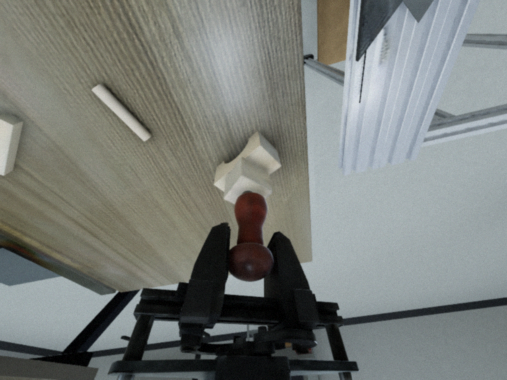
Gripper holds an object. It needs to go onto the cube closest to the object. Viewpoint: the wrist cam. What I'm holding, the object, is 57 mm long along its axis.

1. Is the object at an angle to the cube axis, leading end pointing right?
yes
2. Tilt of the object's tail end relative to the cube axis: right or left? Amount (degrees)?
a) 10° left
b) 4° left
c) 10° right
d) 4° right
b
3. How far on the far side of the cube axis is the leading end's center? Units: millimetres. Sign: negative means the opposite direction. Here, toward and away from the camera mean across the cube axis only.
-0.1
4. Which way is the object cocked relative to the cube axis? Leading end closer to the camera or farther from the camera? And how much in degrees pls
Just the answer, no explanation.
closer, 2°
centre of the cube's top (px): [247, 195]
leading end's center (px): [251, 202]
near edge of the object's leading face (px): [250, 191]
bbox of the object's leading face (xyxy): [235, 191, 266, 212]
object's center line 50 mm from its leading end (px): [249, 266]
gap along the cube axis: 8.4 mm
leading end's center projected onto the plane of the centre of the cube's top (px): [250, 195]
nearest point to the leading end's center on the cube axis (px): [248, 203]
